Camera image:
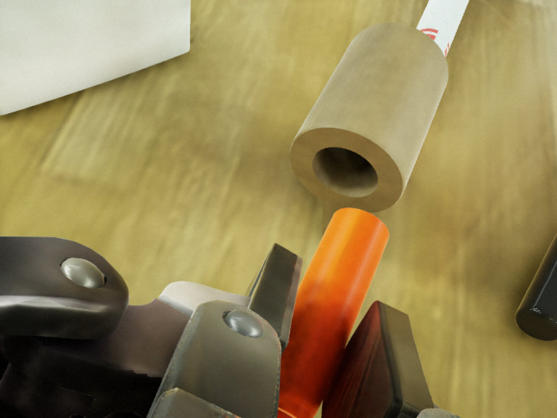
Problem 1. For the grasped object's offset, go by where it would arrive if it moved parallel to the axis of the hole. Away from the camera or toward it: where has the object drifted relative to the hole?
Away from it

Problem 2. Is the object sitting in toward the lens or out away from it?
out

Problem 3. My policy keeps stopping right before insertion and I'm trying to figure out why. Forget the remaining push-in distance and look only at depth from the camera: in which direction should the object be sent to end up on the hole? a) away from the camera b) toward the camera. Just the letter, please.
b

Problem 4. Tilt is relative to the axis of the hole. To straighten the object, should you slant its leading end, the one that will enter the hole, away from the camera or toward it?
away

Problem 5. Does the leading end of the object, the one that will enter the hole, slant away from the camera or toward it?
toward

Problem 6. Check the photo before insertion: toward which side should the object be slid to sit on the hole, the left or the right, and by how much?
The left, 8.9 mm

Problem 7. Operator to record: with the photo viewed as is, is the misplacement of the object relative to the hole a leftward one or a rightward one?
Rightward

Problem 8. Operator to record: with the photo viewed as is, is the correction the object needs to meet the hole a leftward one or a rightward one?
Leftward
